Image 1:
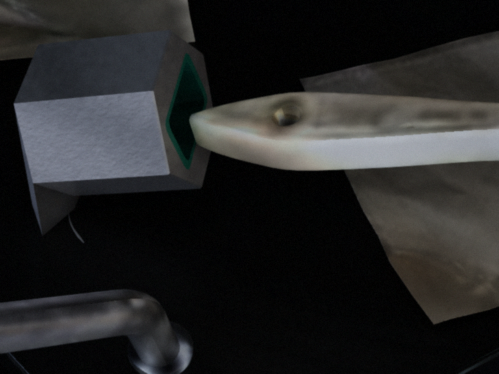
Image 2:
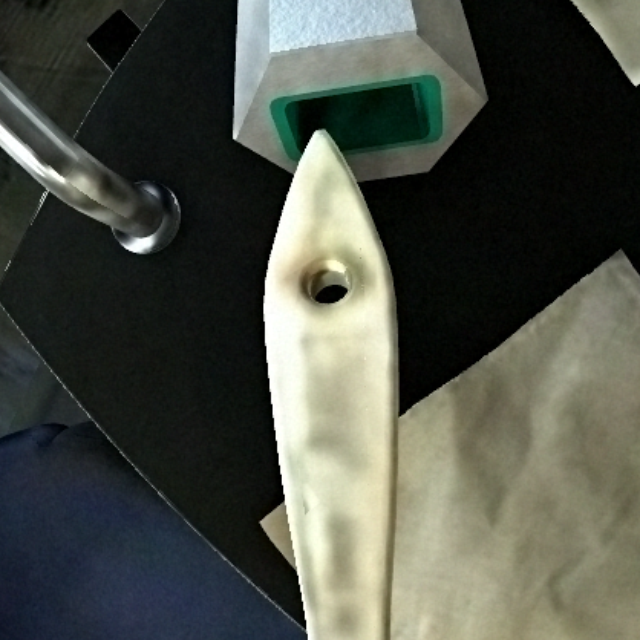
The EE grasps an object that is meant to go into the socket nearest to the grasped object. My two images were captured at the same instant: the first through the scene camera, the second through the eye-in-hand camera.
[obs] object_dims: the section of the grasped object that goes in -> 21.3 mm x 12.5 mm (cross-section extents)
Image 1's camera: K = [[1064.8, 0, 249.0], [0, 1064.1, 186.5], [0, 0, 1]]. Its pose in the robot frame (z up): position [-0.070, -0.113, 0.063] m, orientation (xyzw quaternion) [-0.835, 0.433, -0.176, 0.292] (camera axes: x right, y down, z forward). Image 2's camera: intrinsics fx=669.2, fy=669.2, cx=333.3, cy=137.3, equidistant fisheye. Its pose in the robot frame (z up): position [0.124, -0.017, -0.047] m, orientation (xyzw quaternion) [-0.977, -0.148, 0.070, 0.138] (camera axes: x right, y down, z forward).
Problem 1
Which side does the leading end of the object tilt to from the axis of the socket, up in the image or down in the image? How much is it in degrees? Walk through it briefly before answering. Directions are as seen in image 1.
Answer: Leading end at (193, 130)
50 mm back along its center line: (362, 130)
If it were straight, that would be at (360, 117)
The difference has a component of 13.3 px down in the image
At about 3.6 px/mm, that's 13.3 / 3.6 = 3.7 mm
Its rear end leans asin(3.7 / 50) = 4° that way, so its leading end points up in the image
=> 4° up
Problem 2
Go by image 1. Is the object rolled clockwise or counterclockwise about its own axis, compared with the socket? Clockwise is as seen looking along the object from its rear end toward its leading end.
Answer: clockwise
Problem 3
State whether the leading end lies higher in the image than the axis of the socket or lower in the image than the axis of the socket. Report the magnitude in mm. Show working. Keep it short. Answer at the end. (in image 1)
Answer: Leading end at (193, 130), socket at (187, 111)
Gap along the axis ≈ 3.2 mm
Pushed straight in, it lands at (183, 131)
Its miss has a component of 19.6 px down in the image
Scale that way ≈ 3.4 px/mm
Offset = 19.6 / 3.4 = 5.8 mm
=> 5.8 mm lower
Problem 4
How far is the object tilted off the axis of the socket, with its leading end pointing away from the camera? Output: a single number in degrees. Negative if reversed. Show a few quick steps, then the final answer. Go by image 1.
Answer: Leading end at (193, 130)
50 mm back along its center line: (362, 130)
If it were straight, that would be at (360, 117)
The difference has a component of 1.7 px away from the camera
At about 0.81 px/mm, that's 1.7 / 0.81 = 2.1 mm
Its rear end leans asin(2.1 / 50) = 2° that way, so its leading end points toward the camera
=> -2
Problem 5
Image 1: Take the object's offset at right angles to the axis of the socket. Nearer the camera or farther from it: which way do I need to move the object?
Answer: Farther from it.
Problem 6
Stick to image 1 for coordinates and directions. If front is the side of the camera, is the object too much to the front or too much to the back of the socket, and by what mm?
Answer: Too much to the front, 4.5 mm.
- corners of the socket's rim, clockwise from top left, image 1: (186, 58), (205, 99), (188, 163), (167, 123)
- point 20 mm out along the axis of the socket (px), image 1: (251, 105)
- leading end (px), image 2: (323, 143)
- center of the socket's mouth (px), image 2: (359, 121)
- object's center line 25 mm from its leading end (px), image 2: (330, 269)
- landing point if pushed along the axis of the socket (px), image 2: (322, 129)
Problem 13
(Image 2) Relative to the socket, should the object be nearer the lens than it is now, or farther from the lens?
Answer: Nearer
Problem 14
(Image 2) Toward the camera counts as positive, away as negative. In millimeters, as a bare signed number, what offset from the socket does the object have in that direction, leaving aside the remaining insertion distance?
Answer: -1.5
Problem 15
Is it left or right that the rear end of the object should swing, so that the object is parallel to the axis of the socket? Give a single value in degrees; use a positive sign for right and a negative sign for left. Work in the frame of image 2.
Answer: 1
